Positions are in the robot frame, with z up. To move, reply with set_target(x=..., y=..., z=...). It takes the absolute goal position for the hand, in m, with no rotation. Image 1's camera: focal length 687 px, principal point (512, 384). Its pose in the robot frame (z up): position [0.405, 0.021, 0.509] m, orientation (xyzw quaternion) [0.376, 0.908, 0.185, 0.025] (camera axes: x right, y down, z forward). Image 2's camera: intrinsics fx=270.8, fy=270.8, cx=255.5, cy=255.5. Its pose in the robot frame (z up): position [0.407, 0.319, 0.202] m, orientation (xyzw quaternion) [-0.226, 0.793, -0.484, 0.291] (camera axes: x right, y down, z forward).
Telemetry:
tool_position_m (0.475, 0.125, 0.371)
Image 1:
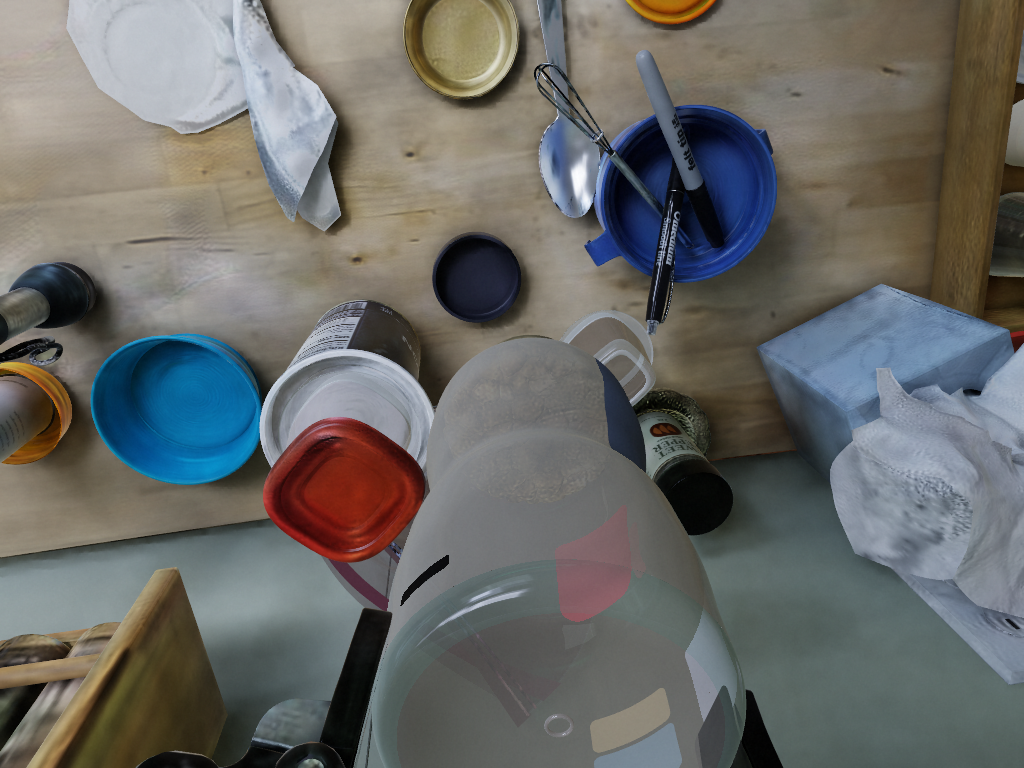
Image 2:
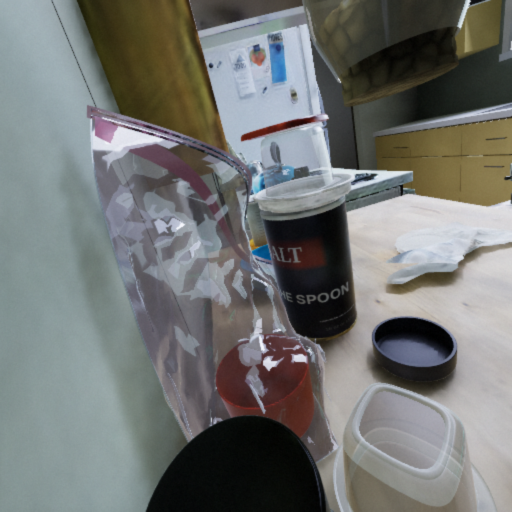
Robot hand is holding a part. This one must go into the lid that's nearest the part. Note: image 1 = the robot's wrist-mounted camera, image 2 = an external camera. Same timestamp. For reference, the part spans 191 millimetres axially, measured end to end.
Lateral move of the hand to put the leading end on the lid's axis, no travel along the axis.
set_target(x=0.478, y=0.106, z=0.371)
